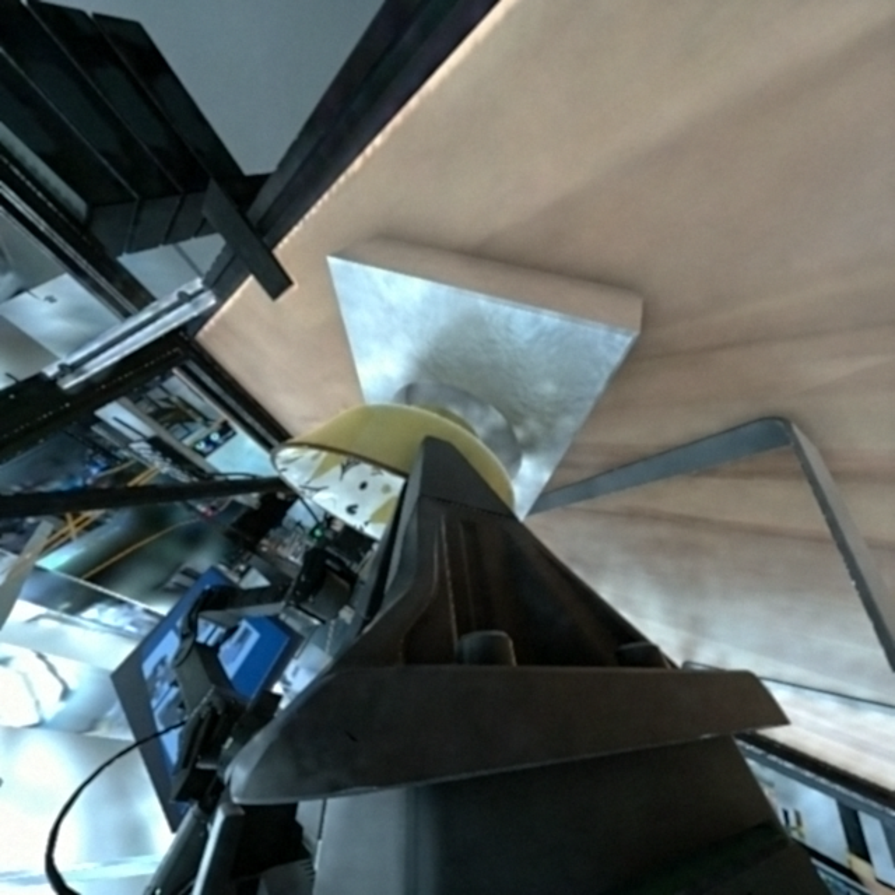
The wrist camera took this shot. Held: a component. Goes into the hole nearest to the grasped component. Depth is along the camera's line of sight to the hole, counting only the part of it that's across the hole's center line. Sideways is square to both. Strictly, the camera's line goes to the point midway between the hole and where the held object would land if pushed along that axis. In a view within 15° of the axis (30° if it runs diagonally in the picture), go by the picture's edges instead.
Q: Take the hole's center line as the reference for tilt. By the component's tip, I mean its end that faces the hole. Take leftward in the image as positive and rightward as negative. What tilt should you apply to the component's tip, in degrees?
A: -6°

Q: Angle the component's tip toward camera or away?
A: away

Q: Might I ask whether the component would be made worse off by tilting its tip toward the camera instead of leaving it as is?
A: Yes

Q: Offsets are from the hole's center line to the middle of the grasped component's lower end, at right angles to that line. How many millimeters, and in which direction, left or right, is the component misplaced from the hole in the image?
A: 8 mm, left

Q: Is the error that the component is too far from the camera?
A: No
